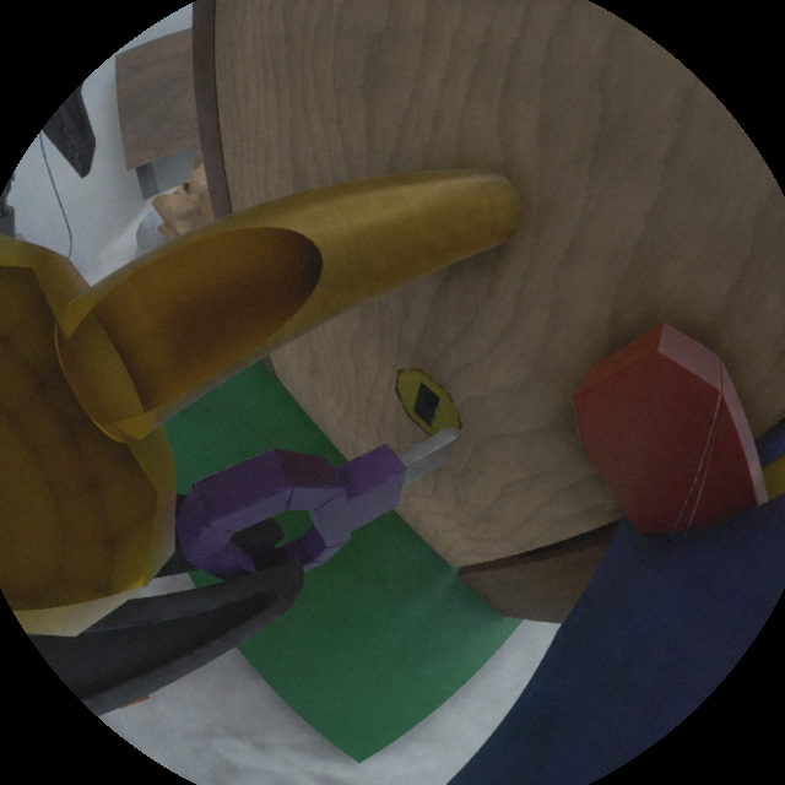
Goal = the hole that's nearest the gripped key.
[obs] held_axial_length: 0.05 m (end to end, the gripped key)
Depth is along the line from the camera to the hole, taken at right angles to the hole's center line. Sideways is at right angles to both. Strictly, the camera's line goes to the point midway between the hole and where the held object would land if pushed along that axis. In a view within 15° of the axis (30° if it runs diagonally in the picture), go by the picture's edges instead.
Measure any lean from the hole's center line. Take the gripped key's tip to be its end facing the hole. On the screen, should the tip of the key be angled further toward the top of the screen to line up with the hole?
Yes
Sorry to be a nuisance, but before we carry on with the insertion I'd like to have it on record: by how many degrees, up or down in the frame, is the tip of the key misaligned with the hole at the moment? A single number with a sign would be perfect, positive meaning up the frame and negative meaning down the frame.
-11°
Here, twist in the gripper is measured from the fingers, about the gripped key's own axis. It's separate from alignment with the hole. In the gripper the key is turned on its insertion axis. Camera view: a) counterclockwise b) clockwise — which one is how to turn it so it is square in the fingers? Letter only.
b
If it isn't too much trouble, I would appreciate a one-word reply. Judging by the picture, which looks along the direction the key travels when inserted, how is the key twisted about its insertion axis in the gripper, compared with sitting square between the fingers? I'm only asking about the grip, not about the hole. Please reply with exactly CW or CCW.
CCW
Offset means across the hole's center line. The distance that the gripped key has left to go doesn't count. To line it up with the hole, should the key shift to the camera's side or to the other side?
the other side
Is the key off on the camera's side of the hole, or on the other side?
the camera's side
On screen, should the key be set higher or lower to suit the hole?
higher
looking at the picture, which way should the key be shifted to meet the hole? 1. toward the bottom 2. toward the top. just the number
2
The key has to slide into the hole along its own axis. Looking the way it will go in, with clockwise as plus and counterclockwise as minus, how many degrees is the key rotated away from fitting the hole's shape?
-10°
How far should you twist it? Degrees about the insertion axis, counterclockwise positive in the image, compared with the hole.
-10
